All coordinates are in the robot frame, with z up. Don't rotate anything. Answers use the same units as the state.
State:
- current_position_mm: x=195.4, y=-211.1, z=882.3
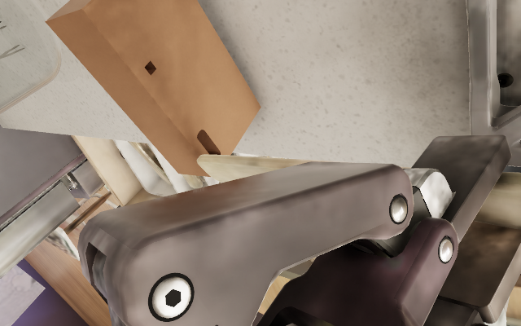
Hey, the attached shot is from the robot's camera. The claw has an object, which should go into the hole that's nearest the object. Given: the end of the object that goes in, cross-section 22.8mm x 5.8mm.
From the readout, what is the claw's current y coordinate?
-211.1 mm
